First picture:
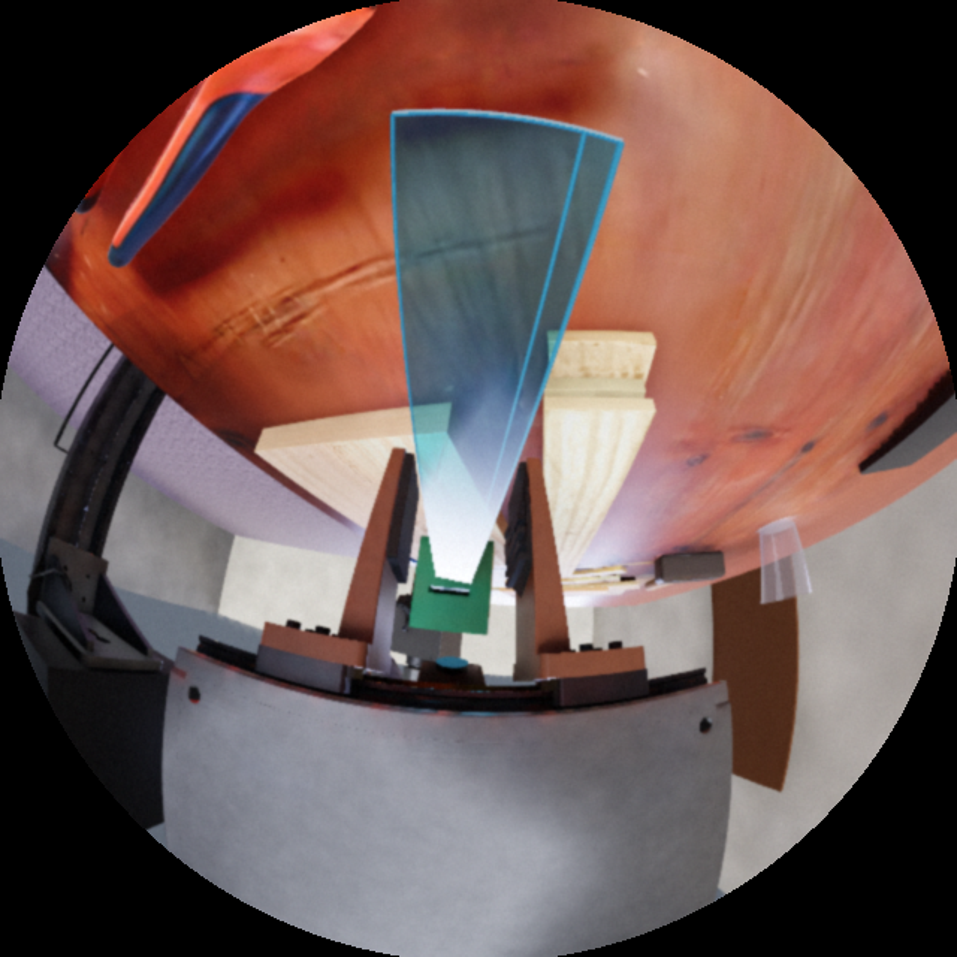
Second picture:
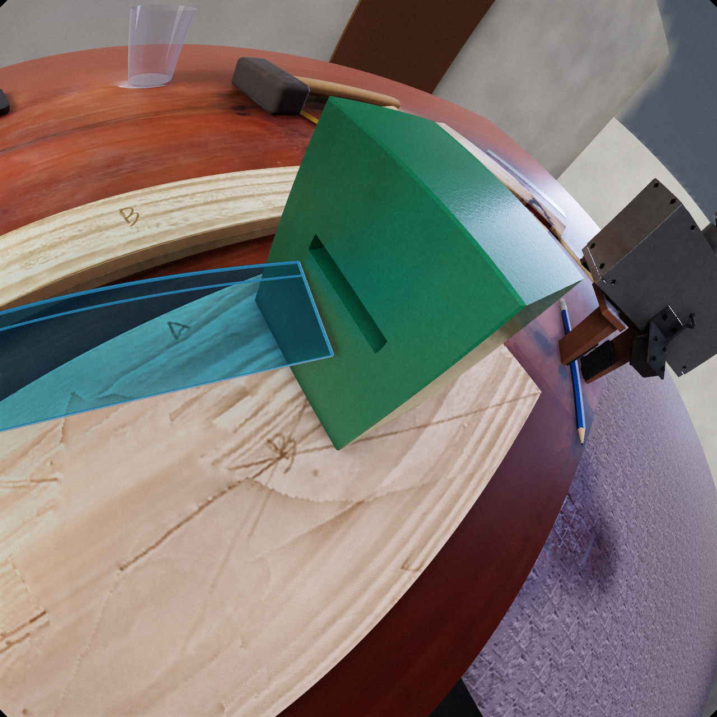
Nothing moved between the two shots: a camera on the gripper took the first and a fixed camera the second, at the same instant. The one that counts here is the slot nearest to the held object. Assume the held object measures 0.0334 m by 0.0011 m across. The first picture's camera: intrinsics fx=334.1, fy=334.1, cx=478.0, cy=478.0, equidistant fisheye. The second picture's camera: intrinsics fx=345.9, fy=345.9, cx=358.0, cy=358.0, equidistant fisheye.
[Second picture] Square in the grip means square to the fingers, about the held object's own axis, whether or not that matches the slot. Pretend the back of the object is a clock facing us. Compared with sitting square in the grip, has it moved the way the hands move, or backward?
It has moved the way the hands move, 8°.
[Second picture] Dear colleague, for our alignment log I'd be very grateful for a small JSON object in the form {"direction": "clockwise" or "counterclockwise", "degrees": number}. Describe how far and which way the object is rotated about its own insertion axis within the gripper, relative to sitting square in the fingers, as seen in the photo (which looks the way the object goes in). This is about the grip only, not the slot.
{"direction": "clockwise", "degrees": 8}
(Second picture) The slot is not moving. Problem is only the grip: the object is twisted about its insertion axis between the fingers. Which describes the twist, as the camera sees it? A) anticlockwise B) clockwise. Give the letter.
B
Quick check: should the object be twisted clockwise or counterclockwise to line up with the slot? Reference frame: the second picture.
counterclockwise
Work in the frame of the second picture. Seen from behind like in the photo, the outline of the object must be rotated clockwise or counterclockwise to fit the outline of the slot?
counterclockwise
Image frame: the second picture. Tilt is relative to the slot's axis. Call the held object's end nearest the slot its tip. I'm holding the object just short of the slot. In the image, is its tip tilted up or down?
Down
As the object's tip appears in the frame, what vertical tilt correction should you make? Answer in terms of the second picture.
Tip tilted up
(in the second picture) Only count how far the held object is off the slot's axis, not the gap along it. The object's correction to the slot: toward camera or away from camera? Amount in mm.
Toward camera, 11.4 mm.
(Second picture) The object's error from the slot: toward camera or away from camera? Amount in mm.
Away from camera, 11.4 mm.
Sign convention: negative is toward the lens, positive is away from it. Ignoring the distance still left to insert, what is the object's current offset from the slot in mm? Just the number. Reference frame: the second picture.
11.4
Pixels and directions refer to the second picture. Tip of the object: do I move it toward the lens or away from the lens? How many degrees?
Away from the lens, 6°
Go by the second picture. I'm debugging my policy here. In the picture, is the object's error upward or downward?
Downward
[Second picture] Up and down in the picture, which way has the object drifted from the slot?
Down
